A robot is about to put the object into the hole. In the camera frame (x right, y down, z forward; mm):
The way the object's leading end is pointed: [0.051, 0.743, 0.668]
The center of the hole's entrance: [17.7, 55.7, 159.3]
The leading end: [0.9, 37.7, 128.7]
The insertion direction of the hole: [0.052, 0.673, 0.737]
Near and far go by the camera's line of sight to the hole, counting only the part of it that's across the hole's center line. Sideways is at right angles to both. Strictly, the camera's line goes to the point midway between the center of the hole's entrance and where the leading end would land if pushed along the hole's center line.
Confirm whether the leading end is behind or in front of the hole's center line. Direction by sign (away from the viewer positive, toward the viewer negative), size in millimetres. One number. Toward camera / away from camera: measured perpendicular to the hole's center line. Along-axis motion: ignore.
-7.9
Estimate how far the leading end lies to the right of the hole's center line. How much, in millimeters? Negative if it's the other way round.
-14.7
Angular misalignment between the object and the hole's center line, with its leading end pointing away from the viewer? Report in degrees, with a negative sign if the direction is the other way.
-6
